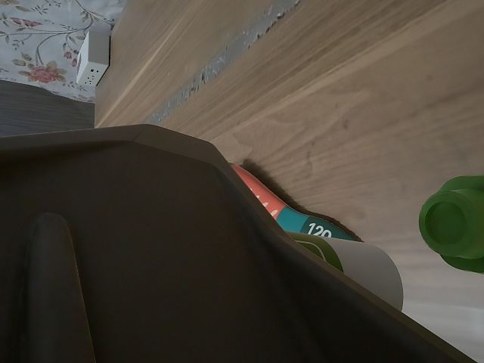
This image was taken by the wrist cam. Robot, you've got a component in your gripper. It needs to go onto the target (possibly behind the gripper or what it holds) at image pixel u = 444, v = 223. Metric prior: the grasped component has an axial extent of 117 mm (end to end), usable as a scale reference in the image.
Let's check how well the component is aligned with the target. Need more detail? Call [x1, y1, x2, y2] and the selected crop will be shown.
[194, 73, 484, 363]
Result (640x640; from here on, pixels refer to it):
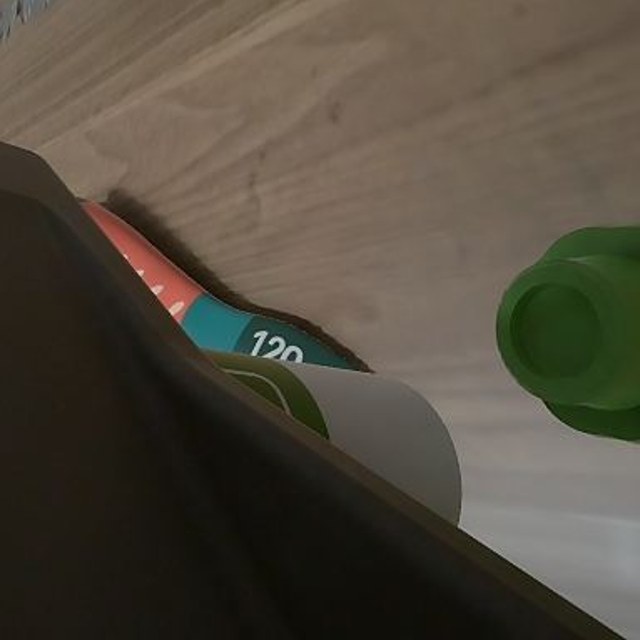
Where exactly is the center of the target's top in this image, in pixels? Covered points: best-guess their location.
(553, 331)
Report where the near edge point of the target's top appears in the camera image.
(626, 321)
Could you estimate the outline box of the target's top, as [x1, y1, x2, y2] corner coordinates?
[489, 258, 626, 406]
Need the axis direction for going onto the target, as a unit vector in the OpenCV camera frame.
[0.86, 0.05, 0.50]
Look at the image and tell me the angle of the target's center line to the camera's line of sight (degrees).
33°
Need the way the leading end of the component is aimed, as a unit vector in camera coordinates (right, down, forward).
[0.82, 0.18, 0.54]
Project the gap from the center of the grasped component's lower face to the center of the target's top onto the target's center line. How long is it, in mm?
5.1 mm
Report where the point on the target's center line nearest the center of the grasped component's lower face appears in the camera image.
(508, 331)
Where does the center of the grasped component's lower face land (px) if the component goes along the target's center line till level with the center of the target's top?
(415, 477)
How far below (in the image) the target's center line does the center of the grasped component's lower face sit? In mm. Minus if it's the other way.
10.4
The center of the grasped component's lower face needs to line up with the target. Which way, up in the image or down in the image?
up
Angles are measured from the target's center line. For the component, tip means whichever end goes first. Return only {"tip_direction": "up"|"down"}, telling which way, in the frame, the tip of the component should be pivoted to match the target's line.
{"tip_direction": "up"}
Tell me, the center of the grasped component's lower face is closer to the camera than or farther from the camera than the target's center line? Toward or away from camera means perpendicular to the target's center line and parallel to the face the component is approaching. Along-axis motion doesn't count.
farther
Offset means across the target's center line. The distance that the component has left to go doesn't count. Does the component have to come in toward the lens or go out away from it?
in
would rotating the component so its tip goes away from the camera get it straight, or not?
no
